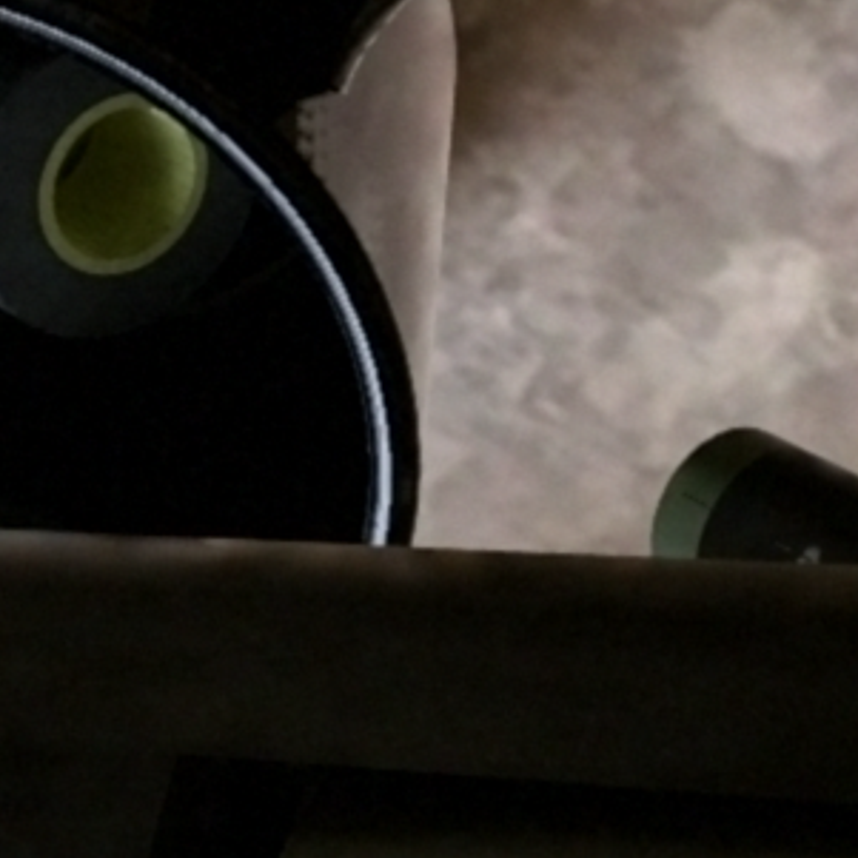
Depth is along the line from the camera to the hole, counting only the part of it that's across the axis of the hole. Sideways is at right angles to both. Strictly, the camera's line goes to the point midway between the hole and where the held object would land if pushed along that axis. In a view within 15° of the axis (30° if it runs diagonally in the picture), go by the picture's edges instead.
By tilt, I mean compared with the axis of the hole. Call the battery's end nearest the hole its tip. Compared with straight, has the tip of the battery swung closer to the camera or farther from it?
farther
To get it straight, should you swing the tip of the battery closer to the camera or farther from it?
closer
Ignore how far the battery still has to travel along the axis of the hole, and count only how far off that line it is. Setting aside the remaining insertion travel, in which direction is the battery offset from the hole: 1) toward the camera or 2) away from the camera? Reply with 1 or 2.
2
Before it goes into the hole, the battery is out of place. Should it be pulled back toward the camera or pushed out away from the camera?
Pulled back
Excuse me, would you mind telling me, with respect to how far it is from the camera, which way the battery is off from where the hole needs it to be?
Too far from the camera
